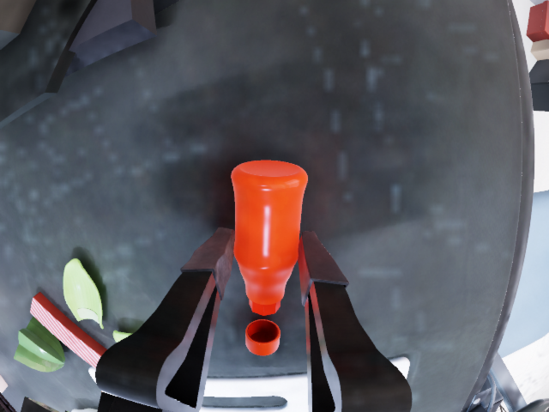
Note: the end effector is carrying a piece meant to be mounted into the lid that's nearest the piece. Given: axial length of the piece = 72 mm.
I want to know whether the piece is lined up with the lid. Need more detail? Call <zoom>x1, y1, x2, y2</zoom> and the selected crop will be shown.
<zoom>140, 200, 350, 410</zoom>
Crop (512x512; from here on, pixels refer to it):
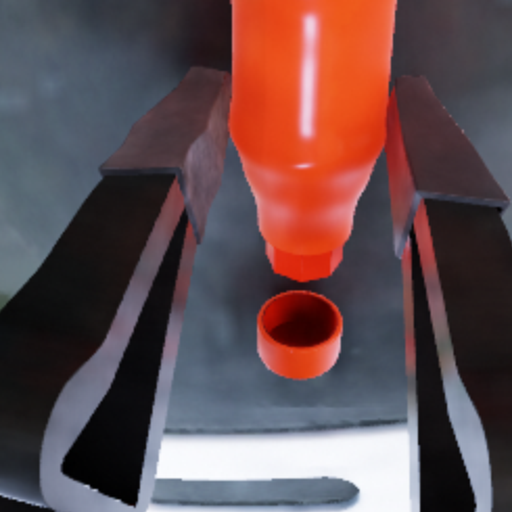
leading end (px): [304, 256]
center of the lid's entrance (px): [299, 319]
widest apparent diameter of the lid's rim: 72 px
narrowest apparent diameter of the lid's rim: 52 px
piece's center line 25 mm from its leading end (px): [307, 160]
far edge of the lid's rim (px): [301, 293]
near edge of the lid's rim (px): [298, 346]
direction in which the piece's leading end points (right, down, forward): [-0.05, 0.92, 0.39]
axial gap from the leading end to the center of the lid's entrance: 26.1 mm
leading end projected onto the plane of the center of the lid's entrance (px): [300, 334]
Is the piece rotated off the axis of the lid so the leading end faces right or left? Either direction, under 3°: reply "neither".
neither
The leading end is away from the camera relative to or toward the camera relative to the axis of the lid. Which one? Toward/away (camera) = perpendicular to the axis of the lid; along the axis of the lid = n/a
toward
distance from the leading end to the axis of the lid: 4.9 mm
